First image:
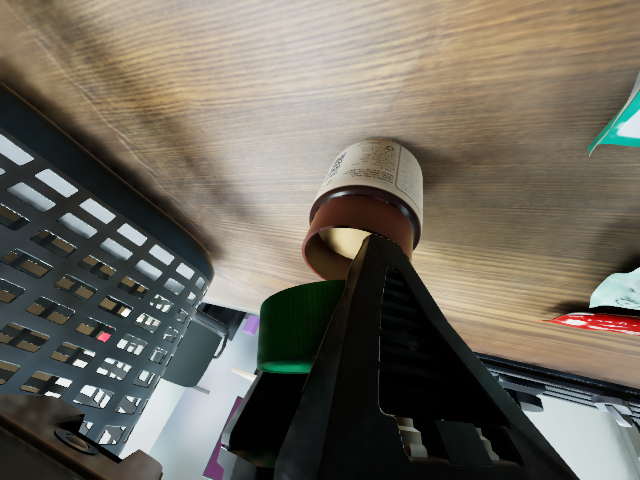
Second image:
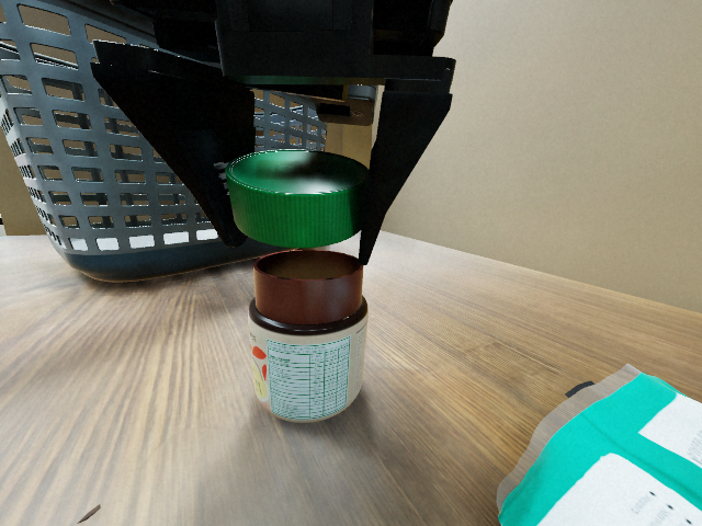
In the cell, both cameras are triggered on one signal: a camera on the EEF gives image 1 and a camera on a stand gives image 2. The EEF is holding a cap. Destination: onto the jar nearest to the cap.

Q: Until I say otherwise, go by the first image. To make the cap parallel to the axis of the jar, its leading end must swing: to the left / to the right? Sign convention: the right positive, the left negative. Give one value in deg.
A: 20

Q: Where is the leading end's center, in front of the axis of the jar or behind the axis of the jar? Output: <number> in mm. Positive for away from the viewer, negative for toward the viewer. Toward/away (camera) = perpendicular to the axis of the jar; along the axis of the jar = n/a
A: 3.4

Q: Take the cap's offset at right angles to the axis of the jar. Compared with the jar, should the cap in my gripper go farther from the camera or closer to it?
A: It should go closer to the camera.

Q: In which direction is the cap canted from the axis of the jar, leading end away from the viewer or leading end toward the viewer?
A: toward

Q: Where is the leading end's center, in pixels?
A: (332, 309)

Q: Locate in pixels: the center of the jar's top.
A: (352, 264)

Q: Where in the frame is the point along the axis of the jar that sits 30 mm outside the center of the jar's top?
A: (339, 316)

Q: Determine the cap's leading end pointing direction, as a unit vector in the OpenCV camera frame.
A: [-0.06, -0.82, 0.57]

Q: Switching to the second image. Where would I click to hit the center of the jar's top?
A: (310, 262)

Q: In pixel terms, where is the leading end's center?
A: (302, 212)

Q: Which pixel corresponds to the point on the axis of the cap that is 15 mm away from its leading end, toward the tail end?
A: (301, 185)

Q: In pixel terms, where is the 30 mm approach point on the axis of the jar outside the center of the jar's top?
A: (310, 206)

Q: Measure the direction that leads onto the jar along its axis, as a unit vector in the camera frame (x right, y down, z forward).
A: [-0.05, 0.96, 0.28]

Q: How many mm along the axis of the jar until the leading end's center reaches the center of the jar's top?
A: 26.3 mm

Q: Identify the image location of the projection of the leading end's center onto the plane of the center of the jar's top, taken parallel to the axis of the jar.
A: (303, 260)

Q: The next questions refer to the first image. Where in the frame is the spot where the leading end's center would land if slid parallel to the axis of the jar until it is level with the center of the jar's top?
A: (344, 265)

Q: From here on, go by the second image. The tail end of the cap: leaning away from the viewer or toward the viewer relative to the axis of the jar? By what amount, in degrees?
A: 21 degrees toward

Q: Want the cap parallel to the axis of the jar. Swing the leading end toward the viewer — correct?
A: yes
